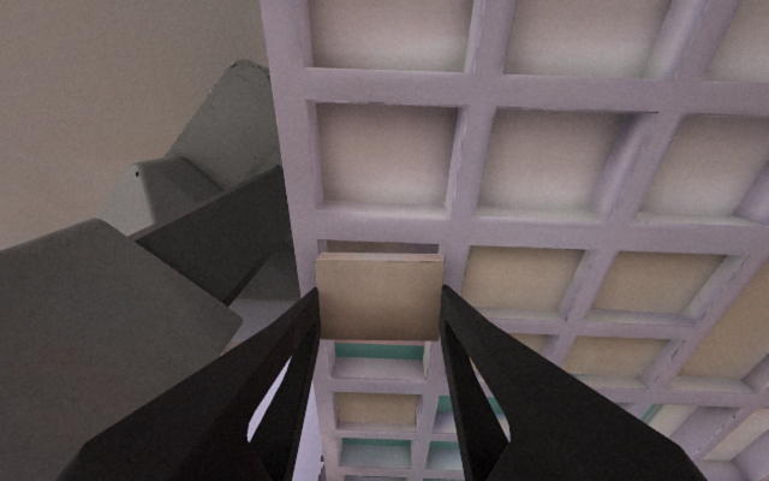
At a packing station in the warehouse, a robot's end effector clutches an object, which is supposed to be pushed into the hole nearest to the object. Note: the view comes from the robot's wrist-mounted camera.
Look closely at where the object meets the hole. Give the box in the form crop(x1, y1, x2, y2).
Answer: crop(230, 140, 500, 410)
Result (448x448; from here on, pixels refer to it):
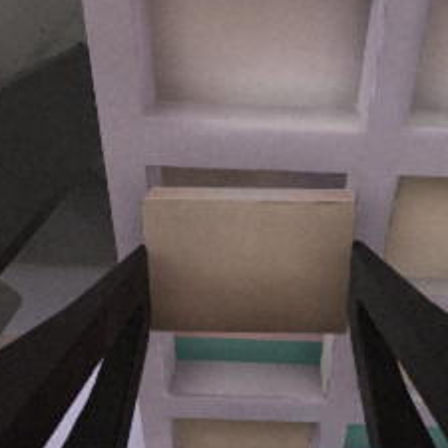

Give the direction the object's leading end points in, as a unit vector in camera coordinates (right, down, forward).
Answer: [0.01, -0.26, 0.97]

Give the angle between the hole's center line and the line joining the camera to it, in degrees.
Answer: 35.4

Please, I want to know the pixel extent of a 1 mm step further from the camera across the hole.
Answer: 2.9

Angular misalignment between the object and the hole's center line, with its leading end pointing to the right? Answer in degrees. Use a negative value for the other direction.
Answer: 0.0

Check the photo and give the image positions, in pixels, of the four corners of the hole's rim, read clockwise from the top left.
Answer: [146, 165], [360, 173], [341, 293], [157, 286]

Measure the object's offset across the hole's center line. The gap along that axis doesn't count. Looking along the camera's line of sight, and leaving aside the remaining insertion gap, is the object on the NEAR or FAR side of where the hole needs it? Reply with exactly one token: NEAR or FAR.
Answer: FAR

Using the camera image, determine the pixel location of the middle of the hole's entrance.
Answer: [251, 234]

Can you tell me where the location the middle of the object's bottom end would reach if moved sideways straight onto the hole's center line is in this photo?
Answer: [250, 245]

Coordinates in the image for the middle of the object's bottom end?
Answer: [249, 252]

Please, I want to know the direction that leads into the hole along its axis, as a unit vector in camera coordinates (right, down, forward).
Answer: [0.02, -0.44, 0.90]

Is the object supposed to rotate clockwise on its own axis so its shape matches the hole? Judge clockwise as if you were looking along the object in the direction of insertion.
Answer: yes

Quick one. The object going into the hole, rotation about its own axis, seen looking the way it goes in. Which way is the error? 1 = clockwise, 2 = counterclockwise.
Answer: 2

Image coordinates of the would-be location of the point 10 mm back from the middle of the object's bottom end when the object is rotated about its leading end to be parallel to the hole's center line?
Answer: [248, 276]

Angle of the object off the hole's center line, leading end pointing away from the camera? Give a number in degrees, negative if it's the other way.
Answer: 11.2

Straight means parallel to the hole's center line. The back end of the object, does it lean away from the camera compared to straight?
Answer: No

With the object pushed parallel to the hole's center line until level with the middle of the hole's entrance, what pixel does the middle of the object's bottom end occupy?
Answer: [250, 241]
